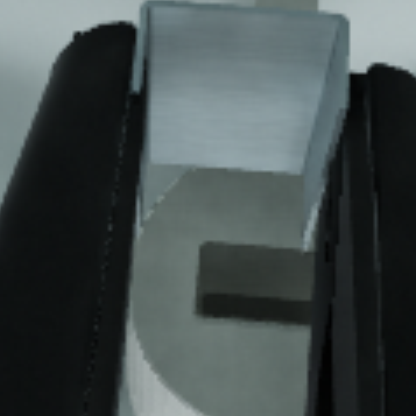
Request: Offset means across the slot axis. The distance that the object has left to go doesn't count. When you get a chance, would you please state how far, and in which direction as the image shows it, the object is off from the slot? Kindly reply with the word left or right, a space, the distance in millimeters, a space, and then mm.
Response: left 6 mm
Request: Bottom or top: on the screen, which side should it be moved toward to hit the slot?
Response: top
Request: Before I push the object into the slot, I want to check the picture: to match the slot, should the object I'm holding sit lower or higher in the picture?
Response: higher
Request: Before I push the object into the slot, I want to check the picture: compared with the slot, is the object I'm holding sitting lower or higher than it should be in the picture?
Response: lower
